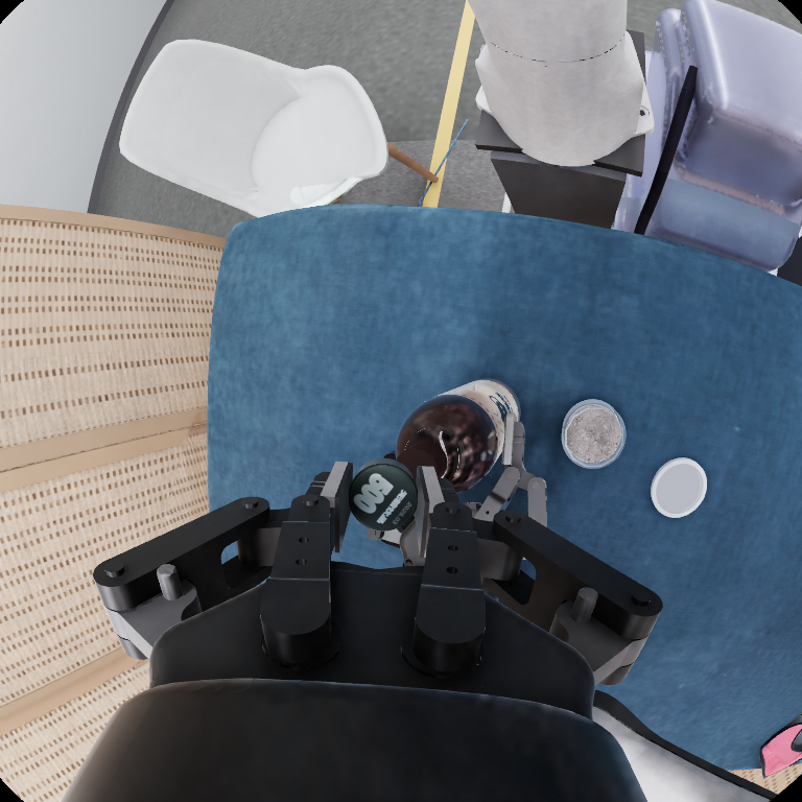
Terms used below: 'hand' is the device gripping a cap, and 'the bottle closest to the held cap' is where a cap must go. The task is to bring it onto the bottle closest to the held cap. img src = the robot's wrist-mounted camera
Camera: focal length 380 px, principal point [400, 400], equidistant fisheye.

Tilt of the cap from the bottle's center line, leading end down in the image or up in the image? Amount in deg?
down, 8 degrees
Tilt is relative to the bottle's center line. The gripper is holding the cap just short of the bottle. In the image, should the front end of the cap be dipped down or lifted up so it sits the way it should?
up
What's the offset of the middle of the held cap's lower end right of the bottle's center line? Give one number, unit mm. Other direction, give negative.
0.5
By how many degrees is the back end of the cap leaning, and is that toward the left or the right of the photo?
26°, toward the right.
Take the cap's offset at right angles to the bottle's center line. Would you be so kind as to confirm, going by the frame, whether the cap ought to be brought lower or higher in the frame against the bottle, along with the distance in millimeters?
Lower, 2.8 mm
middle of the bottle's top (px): [415, 470]
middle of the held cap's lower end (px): [383, 489]
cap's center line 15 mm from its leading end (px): [383, 498]
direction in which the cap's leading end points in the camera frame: [-0.03, 0.00, 1.00]
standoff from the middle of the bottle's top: 37.4 mm
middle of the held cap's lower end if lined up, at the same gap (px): [382, 495]
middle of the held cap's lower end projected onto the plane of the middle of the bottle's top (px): [416, 465]
